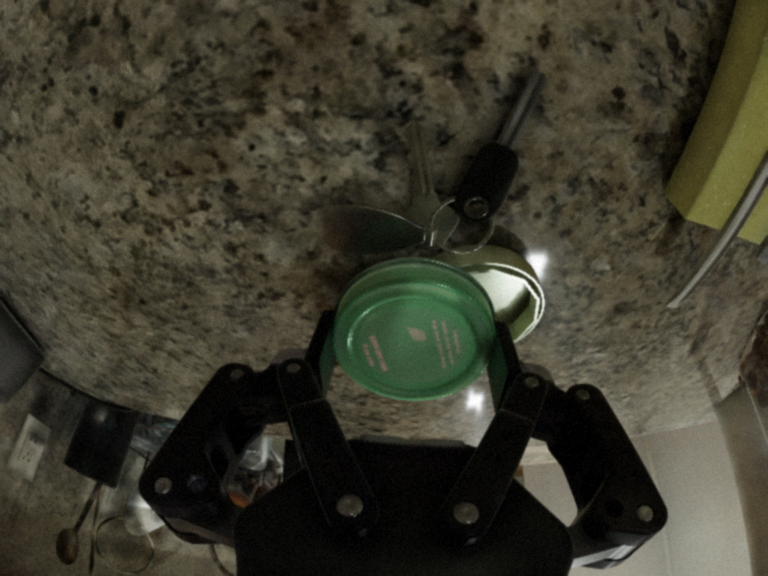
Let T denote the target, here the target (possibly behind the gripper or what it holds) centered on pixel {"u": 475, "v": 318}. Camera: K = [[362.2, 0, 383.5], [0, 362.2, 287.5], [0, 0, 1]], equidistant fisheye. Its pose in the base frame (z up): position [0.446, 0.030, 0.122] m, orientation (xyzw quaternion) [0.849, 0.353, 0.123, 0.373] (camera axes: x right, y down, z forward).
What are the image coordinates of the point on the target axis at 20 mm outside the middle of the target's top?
(480, 353)
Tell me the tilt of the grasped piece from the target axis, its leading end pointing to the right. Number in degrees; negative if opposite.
0
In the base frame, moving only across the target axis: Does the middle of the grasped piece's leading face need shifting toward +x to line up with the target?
Yes
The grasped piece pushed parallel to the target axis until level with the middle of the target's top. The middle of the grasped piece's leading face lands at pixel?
(414, 313)
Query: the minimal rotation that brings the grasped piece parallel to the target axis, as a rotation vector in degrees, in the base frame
[7, 10, 0]
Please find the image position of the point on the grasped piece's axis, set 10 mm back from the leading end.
(413, 343)
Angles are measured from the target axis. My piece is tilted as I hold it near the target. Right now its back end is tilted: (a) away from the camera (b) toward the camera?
b
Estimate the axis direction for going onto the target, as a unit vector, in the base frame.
[0.00, 0.00, -1.00]
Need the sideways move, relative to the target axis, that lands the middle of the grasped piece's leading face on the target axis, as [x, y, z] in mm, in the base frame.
[22.6, 19.0, 0.0]
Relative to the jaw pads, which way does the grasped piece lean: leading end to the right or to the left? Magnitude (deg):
0 degrees
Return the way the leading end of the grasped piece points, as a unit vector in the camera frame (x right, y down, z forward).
[0.09, -0.56, 0.83]
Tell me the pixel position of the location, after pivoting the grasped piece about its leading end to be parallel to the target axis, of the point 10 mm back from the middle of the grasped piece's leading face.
(414, 346)
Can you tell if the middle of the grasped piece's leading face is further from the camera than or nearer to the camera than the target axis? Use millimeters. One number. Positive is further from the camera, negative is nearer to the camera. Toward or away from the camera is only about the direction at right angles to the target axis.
-7
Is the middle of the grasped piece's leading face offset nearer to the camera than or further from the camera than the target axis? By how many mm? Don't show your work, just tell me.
Nearer, 7 mm
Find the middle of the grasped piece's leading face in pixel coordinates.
(414, 328)
